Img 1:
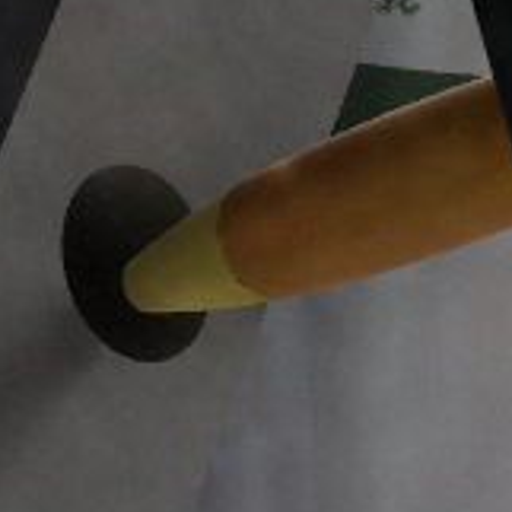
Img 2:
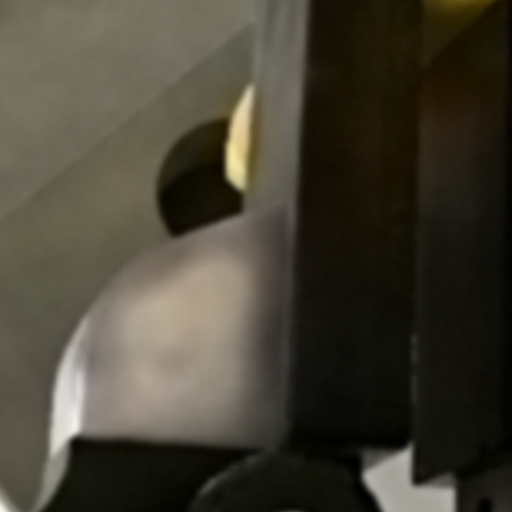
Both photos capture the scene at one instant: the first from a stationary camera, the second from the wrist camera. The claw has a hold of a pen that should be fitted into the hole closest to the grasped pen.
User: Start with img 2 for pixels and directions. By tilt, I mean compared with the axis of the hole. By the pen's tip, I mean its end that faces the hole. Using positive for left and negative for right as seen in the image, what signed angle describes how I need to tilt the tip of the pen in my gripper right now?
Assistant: -7°
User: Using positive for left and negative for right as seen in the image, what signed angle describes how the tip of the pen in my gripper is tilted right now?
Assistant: 7°
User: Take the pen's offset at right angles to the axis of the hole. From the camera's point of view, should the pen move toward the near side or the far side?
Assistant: Toward the near side.
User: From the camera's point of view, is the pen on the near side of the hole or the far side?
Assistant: The far side.
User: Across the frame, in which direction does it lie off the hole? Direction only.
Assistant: right
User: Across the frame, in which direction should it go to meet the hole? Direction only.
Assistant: left
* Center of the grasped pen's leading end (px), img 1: (144, 285)
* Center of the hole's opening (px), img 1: (137, 263)
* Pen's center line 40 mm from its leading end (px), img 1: (482, 158)
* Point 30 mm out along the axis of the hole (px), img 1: (422, 179)
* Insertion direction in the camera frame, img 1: [-0.68, 0.20, 0.71]
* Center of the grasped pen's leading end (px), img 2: (247, 170)
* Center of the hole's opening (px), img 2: (232, 190)
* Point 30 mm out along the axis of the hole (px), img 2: (260, 102)
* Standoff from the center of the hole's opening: 1.4 mm
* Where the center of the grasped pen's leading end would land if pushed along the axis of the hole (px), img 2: (246, 174)
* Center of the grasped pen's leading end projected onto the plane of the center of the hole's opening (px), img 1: (131, 288)
